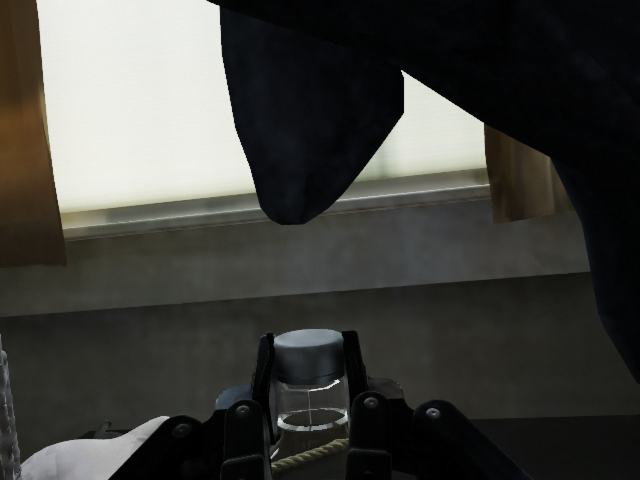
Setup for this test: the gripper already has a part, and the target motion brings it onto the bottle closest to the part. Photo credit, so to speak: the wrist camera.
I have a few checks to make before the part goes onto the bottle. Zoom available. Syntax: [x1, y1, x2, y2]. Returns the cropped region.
[260, 290, 380, 410]
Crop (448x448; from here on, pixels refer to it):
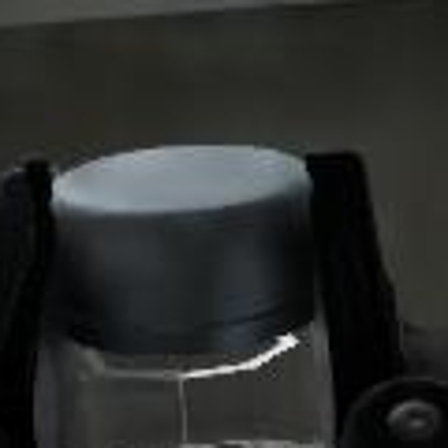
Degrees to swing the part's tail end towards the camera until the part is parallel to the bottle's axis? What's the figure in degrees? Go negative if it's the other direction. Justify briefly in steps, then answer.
If it were straight, the part would be seen about 76° from end-on
It's seen about 71° from end-on
Its tail end leans 76 - 71 = 5° nearer to the camera, so its bottom points further from the camera
=> -5
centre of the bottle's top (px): (189, 346)
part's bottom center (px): (189, 308)
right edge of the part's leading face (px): (325, 297)
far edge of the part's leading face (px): (185, 266)
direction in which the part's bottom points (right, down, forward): [0.06, 1.00, 0.07]
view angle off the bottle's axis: 75°
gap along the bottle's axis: 5.0 mm
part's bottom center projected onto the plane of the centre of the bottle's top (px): (192, 355)
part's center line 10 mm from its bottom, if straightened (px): (181, 212)
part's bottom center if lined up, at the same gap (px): (185, 300)
